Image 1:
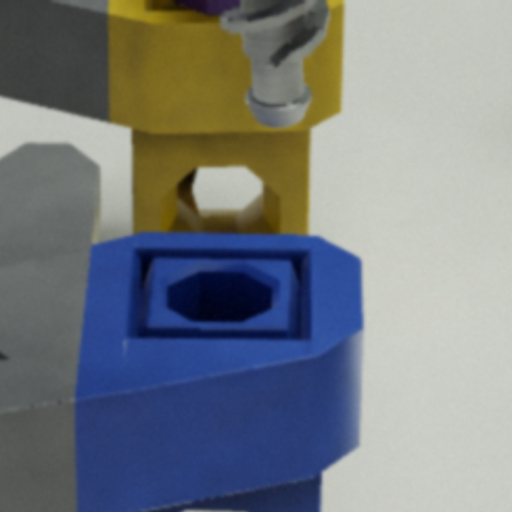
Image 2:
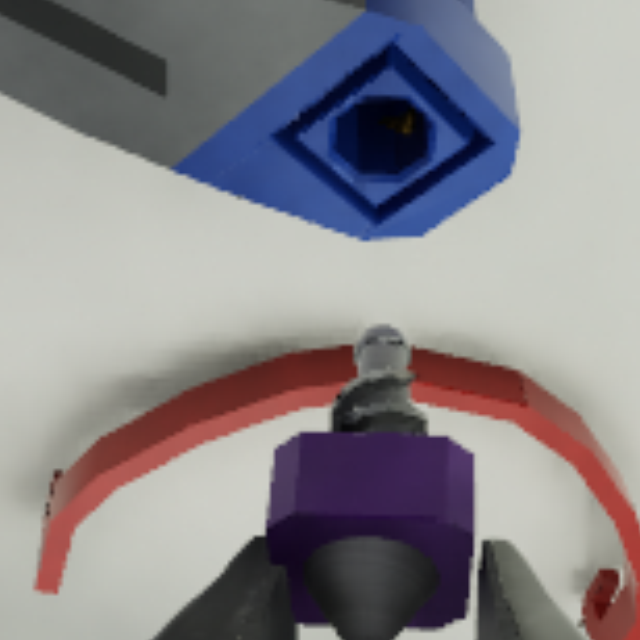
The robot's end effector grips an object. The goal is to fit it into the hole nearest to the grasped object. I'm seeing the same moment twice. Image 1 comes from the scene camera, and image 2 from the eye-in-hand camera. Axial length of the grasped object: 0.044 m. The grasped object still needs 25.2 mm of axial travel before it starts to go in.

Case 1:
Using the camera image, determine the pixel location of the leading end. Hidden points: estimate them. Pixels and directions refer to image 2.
[383, 338]

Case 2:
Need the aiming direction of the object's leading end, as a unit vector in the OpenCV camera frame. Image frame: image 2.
[0.04, -0.79, 0.61]

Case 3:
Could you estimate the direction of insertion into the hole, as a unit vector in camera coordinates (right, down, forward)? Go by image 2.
[-0.03, -0.80, 0.60]

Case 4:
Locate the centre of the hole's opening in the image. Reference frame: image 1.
[219, 291]

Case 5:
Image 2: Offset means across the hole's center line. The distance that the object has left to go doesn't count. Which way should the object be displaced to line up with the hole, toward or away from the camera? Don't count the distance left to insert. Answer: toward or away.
toward

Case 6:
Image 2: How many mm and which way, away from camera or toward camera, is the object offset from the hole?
9.2 mm away from the camera.

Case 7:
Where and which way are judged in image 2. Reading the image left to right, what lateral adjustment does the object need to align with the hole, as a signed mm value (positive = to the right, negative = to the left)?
+1.1 mm

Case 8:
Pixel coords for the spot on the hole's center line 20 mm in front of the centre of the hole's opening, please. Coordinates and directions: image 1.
[220, 132]

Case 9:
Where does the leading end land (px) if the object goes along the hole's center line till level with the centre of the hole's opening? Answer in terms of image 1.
[276, 322]

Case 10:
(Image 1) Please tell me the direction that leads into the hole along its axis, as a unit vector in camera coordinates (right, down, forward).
[0.04, 0.84, 0.55]

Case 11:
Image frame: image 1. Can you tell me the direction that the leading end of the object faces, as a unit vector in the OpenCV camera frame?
[0.10, 0.81, 0.58]

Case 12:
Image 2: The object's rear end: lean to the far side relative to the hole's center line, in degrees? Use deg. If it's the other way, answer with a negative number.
-1

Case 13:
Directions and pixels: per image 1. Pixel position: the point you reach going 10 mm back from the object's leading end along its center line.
[275, 34]

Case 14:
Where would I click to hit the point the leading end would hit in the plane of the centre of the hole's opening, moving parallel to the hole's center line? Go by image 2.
[376, 197]

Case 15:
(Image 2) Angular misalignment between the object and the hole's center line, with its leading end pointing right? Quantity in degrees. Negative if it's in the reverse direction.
4

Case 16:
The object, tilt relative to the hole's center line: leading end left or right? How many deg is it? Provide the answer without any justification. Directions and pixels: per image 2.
4° right

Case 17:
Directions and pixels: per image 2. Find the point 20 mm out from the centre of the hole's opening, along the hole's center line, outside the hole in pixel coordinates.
[388, 251]

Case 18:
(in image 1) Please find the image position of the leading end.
[279, 117]

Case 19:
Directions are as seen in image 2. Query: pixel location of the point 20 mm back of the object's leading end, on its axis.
[376, 469]

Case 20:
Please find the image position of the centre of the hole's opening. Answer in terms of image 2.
[382, 140]
